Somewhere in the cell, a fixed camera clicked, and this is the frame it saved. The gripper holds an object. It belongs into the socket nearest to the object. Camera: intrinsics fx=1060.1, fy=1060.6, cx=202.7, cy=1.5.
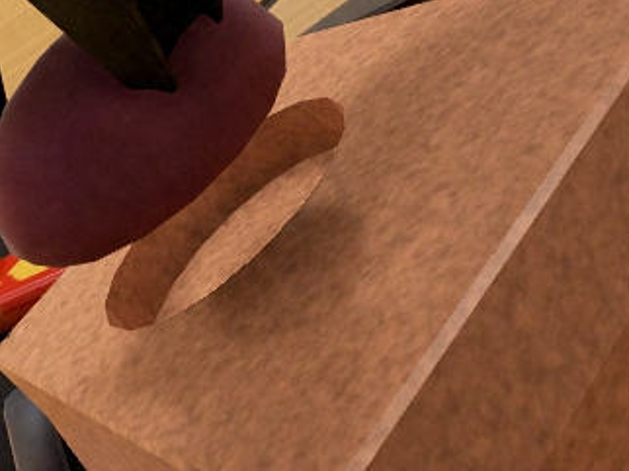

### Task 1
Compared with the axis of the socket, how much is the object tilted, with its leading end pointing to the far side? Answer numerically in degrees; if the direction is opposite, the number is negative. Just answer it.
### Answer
8
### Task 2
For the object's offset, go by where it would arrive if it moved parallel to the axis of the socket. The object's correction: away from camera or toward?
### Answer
Away from the camera.
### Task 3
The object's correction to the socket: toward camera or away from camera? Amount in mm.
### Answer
Away from camera, 26.7 mm.
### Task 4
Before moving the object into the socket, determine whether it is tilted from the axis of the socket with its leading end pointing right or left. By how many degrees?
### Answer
Left, 2°
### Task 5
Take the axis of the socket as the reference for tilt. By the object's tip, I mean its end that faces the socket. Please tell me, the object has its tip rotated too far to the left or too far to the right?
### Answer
Too far to the left.
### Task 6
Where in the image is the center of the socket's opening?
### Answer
x=222, y=206
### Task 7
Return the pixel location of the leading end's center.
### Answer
x=155, y=142
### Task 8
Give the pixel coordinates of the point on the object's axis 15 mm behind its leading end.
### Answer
x=72, y=47
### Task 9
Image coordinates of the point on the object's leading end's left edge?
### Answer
x=25, y=258
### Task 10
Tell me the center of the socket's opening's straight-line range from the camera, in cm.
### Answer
15.4 cm
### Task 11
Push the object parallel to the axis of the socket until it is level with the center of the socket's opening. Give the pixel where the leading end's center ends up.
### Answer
x=267, y=263
